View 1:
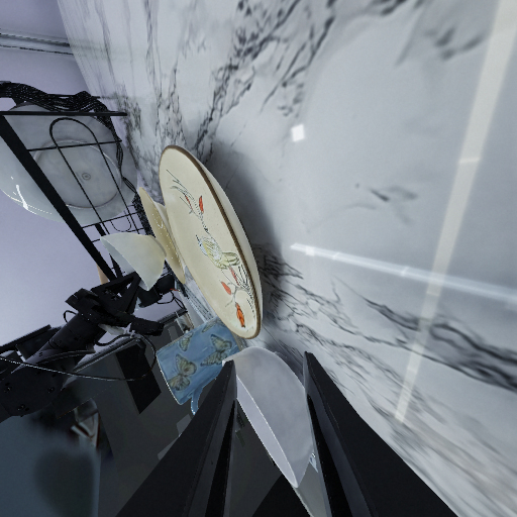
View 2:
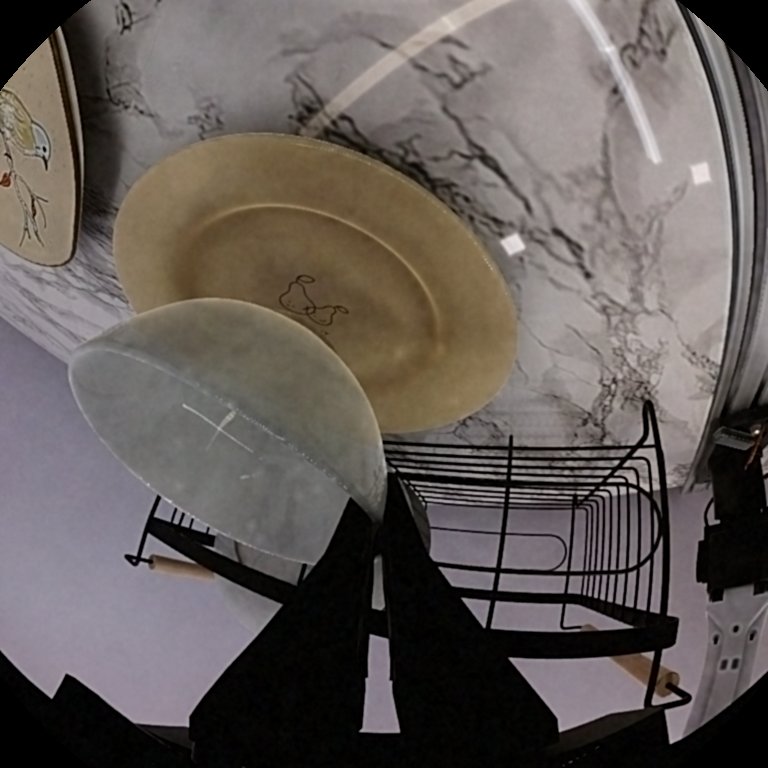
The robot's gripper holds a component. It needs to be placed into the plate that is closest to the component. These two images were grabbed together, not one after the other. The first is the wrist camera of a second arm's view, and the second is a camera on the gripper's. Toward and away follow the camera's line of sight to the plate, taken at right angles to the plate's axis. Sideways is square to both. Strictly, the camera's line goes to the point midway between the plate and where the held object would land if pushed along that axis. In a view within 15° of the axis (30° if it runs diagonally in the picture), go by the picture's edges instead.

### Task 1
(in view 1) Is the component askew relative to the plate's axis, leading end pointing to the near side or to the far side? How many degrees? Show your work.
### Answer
If it were straight, the component would be seen about 85° from end-on
It's seen about 74° from end-on
Its tail end leans 85 - 74 = 11° to the near side, so its leading end points to the far side
Answer: Far side, 11°
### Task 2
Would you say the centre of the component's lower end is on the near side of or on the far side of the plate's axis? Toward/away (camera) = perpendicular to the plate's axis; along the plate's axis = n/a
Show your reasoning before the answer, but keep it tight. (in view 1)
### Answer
View 1: leading end at (157, 246), plate at (161, 239)
View 2: leading end at (285, 360), plate at (290, 347)
Let g be the gap along the axis, d the offset away from view 1's camera, and s the offset downward in view 1
s ≈ 10.0 mm
In view 1 it looks 12.2 mm out along the axis: 0.99 g + 0.11 d = 12.2
In view 2 it looks 0.2 mm across the axis (right is positive): 0.99 d + 0.16 s = 0.2
Solving: g = 12.5 mm, d = -1.4 mm
Answer: Near side
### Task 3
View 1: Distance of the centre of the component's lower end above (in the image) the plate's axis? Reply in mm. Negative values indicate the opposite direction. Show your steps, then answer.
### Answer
Leading end at (157, 246), plate at (161, 239)
Gap along the axis ≈ 12.5 mm
Pushed straight in, it lands at (164, 244)
Its miss has a component of 5.2 px toward the bottom of the picture
Scale that way ≈ 0.52 px/mm
Offset = 5.2 / 0.52 = 10.0 mm
Answer: -10.0
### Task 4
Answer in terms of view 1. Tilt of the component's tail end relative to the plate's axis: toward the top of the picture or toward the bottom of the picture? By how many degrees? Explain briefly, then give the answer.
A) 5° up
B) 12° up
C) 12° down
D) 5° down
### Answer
Leading end at (157, 246)
50 mm back along its center line: (133, 261)
If it were straight, that would be at (129, 255)
The difference has a component of 5.9 px toward the bottom of the picture
At about 0.57 px/mm, that's 5.9 / 0.57 = 10.4 mm
Its tail end leans asin(10.4 / 50) = 12° that way, so its leading end points toward the top of the picture
Answer: C
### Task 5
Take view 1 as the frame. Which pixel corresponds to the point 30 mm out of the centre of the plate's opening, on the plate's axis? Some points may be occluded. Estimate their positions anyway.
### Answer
(145, 244)
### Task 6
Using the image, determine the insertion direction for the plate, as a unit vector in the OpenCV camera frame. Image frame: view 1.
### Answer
[0.78, -0.39, 0.49]
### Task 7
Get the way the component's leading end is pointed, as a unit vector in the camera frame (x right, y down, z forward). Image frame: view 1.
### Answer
[0.58, -0.57, 0.58]
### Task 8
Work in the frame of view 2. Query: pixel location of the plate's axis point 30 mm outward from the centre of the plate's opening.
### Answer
(268, 404)
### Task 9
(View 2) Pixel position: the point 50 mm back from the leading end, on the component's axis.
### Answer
(227, 456)
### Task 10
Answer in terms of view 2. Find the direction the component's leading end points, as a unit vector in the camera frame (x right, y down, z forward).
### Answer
[0.22, -0.68, 0.70]
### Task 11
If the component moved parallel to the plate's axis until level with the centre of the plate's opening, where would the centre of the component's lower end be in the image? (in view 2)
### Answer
(295, 337)
